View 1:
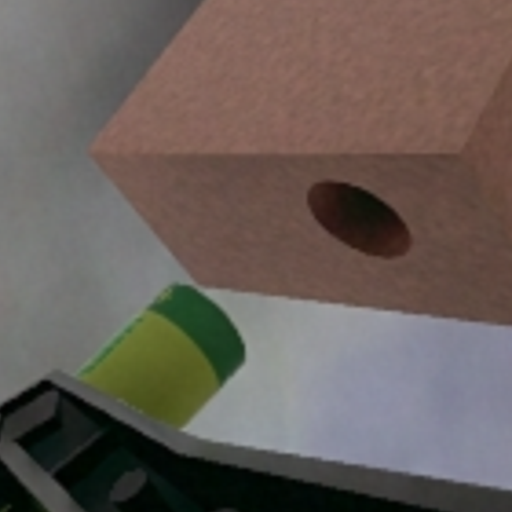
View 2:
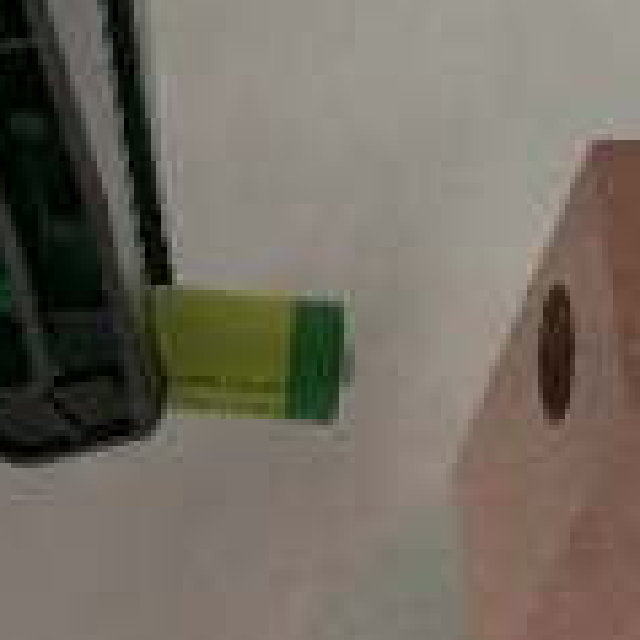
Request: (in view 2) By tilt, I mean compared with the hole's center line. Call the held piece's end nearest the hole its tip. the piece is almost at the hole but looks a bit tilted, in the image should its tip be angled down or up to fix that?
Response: its tip should be angled up.
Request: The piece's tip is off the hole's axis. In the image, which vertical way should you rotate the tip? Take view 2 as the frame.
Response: Up
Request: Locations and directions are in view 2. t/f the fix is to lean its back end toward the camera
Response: true
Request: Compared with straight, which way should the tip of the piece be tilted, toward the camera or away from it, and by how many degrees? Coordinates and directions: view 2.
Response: Away from the camera, 11°
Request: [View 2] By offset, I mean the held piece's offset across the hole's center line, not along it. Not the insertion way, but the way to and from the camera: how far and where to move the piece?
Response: 7.7 mm closer to the camera
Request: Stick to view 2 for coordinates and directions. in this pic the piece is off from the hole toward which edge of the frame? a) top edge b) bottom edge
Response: b
